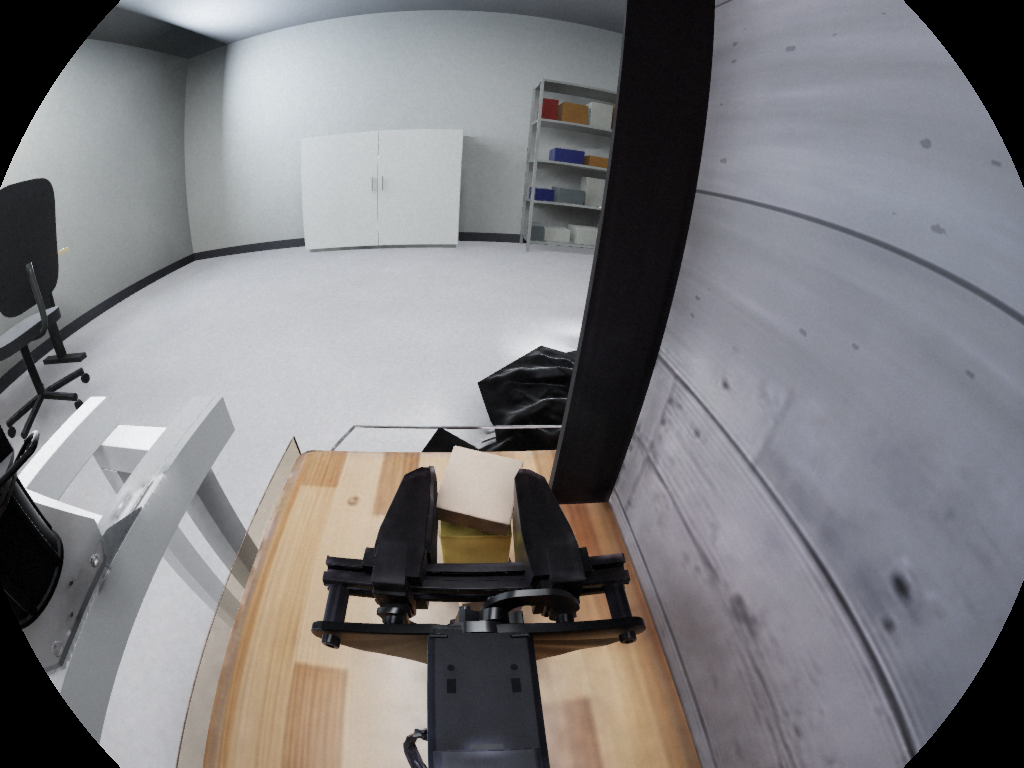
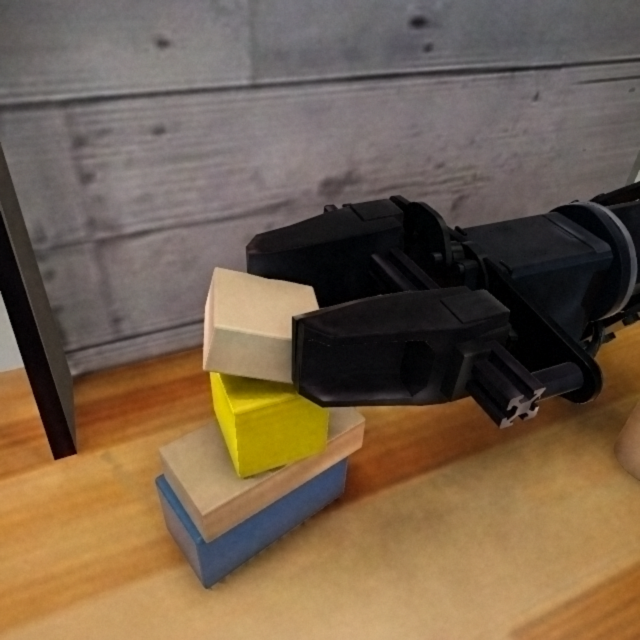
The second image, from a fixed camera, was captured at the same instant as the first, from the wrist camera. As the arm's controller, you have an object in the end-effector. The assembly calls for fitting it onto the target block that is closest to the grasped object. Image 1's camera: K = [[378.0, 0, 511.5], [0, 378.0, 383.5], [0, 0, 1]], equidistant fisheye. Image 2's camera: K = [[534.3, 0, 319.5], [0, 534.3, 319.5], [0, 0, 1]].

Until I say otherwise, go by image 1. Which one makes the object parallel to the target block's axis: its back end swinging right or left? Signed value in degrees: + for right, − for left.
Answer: -0.9
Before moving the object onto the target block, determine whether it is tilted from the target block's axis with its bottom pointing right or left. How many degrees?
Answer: Left, 0.9°
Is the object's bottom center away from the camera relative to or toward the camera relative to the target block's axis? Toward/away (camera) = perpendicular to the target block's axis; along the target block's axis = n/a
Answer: Away
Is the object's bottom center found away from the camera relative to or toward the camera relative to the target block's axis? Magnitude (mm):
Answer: Away, 2.3 mm
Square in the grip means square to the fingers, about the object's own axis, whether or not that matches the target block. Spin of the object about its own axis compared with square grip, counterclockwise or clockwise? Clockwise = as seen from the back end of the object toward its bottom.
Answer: Clockwise
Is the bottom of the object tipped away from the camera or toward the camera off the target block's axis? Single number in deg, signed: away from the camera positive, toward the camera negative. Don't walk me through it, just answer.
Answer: 16.9
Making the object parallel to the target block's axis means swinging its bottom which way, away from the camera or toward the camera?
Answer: Toward
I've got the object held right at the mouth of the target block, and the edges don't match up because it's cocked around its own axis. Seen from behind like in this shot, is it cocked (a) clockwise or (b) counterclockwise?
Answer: a
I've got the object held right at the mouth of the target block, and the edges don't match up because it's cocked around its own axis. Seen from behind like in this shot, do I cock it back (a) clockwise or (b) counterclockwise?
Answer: b
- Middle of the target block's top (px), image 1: [475, 509]
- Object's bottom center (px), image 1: [479, 497]
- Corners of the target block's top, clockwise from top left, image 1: [442, 486], [506, 486], [512, 535], [439, 535]
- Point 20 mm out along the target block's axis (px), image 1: [475, 477]
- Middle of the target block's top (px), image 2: [266, 362]
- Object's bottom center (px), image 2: [256, 345]
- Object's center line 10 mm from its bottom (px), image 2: [265, 316]
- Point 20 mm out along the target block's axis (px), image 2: [264, 305]
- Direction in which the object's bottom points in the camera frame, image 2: [-0.30, 0.82, 0.49]
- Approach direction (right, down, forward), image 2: [-0.04, 0.79, 0.62]
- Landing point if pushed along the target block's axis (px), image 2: [257, 360]
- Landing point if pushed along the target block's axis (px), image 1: [479, 506]
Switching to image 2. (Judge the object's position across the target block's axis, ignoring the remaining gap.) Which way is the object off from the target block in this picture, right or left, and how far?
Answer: Left, 2.6 mm
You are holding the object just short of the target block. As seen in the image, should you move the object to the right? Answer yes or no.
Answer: Yes
